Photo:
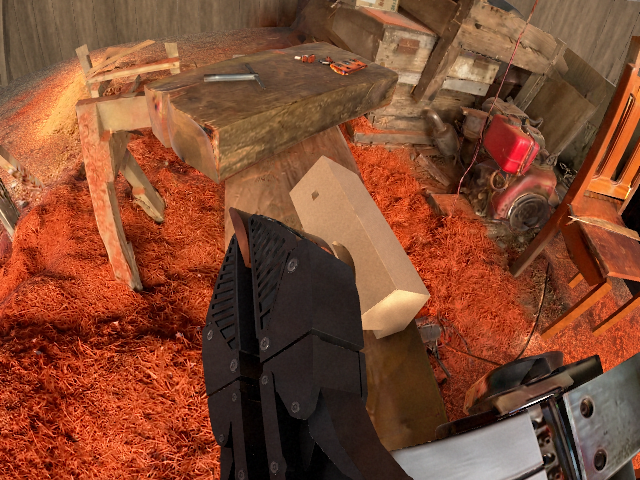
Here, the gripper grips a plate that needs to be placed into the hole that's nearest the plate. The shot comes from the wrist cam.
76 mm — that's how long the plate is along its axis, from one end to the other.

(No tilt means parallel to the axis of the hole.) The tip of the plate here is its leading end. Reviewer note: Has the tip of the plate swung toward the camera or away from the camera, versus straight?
The tip has swung 9° away from the camera.
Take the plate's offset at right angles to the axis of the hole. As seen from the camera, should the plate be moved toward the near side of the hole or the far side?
far
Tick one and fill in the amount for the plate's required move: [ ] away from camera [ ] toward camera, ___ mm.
Away from camera, 6 mm
